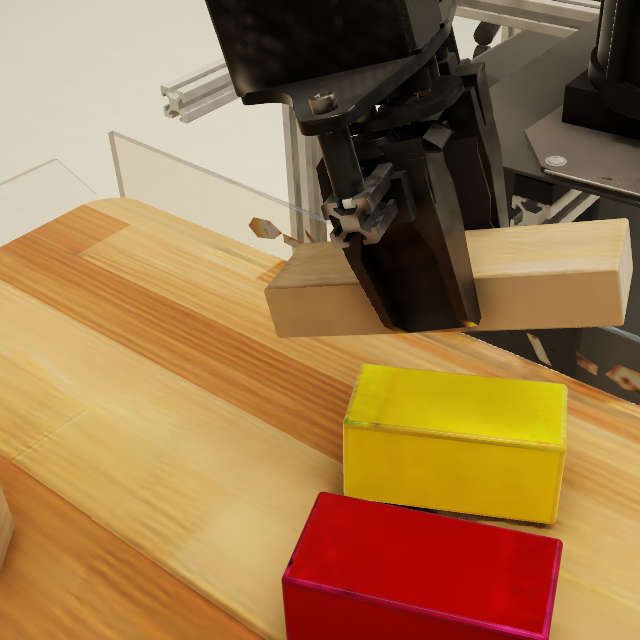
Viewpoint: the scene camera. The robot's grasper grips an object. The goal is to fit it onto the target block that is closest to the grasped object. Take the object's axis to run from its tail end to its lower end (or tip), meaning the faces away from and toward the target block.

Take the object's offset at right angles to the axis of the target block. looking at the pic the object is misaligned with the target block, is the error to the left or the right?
to the left

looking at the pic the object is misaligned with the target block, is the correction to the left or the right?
to the right

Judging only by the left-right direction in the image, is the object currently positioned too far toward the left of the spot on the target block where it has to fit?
Yes

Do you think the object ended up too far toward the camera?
No

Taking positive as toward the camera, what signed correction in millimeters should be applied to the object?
+2.7 mm

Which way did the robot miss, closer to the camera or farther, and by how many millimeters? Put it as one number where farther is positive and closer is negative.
+2.7 mm

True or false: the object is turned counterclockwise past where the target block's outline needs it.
False

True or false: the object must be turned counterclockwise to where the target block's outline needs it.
True

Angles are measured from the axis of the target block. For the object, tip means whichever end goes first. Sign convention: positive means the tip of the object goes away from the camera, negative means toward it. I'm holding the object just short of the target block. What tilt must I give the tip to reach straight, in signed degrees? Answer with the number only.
7

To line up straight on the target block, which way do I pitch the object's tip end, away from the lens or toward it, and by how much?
Away from the lens, 7°

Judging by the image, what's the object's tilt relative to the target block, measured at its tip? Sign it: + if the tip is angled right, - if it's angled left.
12°

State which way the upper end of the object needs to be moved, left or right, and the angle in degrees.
Right, 12 degrees

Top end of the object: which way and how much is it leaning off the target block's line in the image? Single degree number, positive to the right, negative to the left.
-12°
